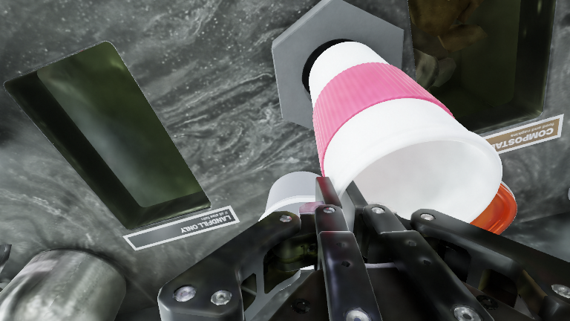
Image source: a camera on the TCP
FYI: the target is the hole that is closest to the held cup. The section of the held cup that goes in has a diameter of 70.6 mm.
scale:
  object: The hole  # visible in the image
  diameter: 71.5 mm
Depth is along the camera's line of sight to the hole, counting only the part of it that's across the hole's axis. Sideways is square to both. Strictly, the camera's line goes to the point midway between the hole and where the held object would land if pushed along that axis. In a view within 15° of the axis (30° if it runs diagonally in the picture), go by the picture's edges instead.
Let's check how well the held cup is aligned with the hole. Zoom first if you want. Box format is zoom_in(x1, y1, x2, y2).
zoom_in(240, 0, 480, 240)
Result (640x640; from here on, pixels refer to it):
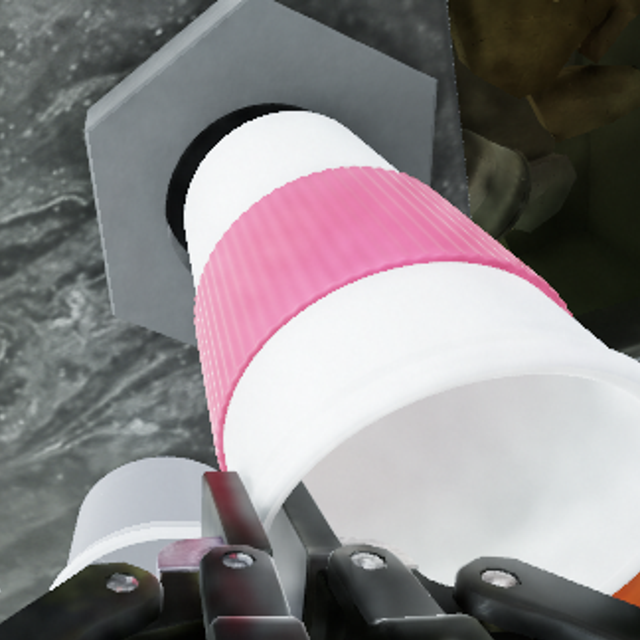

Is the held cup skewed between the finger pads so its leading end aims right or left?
Left

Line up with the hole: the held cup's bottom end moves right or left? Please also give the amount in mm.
Left, 4.5 mm

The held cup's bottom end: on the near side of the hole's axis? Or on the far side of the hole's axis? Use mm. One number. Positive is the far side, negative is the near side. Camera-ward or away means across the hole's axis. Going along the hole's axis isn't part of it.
-0.3

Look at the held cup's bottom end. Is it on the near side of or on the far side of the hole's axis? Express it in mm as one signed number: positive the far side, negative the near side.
-0.3

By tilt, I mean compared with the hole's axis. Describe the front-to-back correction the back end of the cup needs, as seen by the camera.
Leaning toward the camera

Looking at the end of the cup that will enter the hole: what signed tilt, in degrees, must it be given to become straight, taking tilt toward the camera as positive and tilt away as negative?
-9°

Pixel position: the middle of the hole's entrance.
(262, 207)

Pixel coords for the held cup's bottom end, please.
(277, 206)

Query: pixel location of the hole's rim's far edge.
(307, 283)

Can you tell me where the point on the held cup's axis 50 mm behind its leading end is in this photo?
(315, 275)

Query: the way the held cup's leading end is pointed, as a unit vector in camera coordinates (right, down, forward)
[-0.08, -0.63, 0.77]

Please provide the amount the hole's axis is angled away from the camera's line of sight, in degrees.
19°

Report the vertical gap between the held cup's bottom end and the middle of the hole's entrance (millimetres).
9.2 mm

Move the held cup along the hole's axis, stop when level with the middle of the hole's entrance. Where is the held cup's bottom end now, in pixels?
(273, 199)

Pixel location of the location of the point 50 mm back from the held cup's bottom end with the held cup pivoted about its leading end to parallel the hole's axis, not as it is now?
(306, 254)
